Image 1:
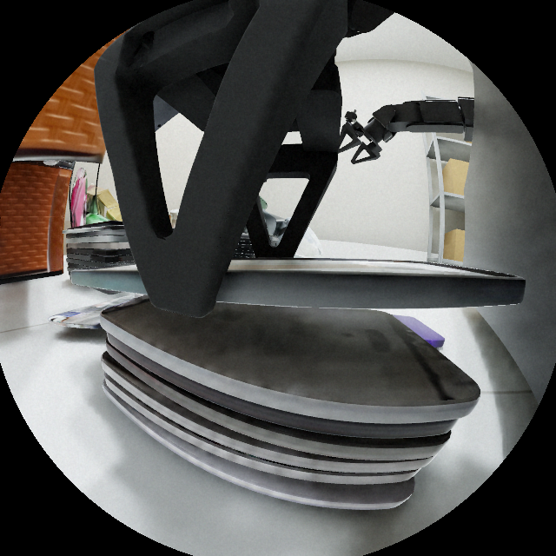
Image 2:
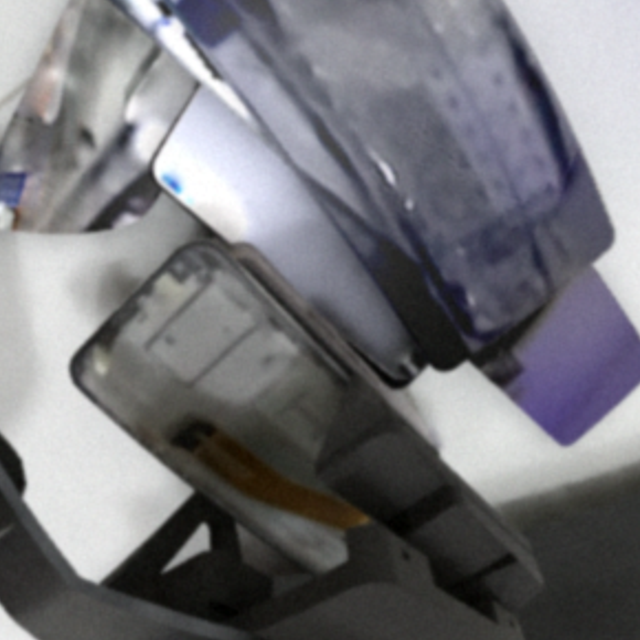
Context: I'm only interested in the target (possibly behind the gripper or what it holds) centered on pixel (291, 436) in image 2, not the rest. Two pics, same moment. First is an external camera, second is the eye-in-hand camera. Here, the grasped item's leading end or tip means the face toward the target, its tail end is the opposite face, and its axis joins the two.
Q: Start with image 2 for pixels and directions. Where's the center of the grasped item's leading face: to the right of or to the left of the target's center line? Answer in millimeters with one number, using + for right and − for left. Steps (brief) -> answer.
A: Leading end at (290, 454), target at (291, 436)
Gap along the axis ≈ 15.6 mm
Pushed straight on, it lands at (289, 428)
Its miss has a component of 1.2 px left
Scale that way ≈ 2.51 px/mm
Offset = 1.2 / 2.51 = 0.5 mm
Final answer: -0.5
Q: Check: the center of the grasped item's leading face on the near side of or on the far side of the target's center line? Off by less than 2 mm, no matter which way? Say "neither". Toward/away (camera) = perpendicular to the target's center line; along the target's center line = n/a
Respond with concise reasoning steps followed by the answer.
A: Image 2: leading end at (290, 454), target at (291, 436)
Image 1: leading end at (255, 277), target at (259, 320)
Let g be the gap along the axis, d the offset away from image 2's camera, and s the offset to the right in image 2
s ≈ -0.5 mm
In image 2 it looks 6.9 mm out along the axis: 0.65 g + 0.76 d = 6.9
In image 1 it looks 15.7 mm out along the axis: 0.93 g - 0.3 d + 0.19 s = 15.7
Solving: g = 15.6 mm, d = -4.3 mm
Final answer: near side
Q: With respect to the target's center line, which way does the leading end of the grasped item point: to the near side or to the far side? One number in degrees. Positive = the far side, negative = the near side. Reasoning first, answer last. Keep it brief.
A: Leading end at (290, 454)
10 mm back along its center line: (289, 471)
If it were straight, that would be at (291, 473)
The difference has a component of 1.3 px to the near side
At about 1.97 px/mm, that's 1.3 / 1.97 = 0.7 mm
Its tail end leans asin(0.7 / 10) = 4° that way, so its leading end points to the far side
Final answer: 4
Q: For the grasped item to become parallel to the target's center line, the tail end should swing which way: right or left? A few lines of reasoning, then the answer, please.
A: Leading end at (290, 454)
10 mm back along its center line: (289, 471)
If it were straight, that would be at (291, 473)
The difference has a component of 1.8 px left
At about 2.81 px/mm, that's 1.8 / 2.81 = 0.6 mm
Its tail end leans asin(0.6 / 10) = 3° that way, so its leading end points right
Final answer: right
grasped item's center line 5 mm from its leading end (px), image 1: (255, 263)
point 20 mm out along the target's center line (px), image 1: (263, 266)
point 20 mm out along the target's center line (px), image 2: (292, 470)
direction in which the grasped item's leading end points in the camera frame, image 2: [0.02, -0.34, 0.94]
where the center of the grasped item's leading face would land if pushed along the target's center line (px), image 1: (253, 316)
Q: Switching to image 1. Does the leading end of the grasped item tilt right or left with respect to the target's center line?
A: right
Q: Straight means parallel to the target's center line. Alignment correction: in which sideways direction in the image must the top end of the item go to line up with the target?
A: Right
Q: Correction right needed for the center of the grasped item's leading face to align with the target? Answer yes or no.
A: yes
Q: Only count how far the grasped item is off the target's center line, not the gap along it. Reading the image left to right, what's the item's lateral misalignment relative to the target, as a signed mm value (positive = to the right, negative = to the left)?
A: -2.5 mm
